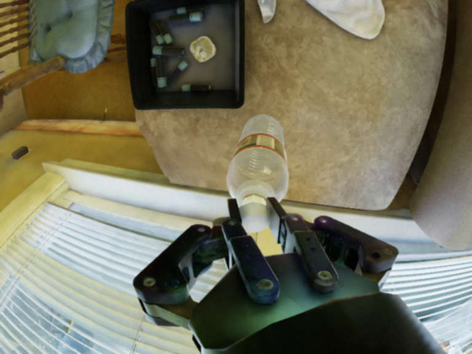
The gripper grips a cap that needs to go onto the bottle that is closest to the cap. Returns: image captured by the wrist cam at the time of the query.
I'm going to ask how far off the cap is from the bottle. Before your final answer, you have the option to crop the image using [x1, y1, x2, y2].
[190, 160, 290, 260]
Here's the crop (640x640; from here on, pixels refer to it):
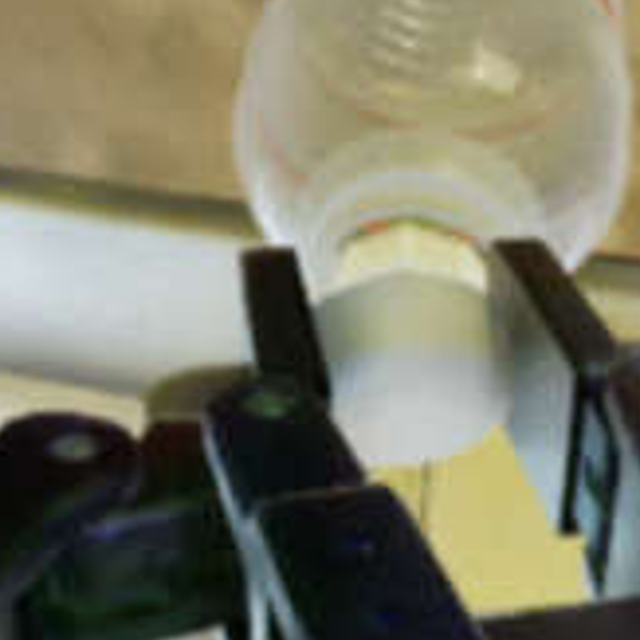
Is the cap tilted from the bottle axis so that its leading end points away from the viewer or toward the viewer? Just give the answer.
toward
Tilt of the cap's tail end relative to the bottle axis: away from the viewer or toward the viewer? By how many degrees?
away, 11 degrees
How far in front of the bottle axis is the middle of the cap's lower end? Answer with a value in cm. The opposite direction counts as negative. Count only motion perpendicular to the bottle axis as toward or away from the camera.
+0.33
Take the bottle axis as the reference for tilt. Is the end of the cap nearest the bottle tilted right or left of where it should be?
left
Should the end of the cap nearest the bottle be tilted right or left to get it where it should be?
right
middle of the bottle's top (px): (407, 326)
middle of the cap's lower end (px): (395, 343)
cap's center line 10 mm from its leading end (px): (406, 408)
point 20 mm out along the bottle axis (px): (393, 434)
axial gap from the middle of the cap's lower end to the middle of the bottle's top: 0.73 cm
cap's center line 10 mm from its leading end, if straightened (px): (387, 398)
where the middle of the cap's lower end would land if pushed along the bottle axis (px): (400, 306)
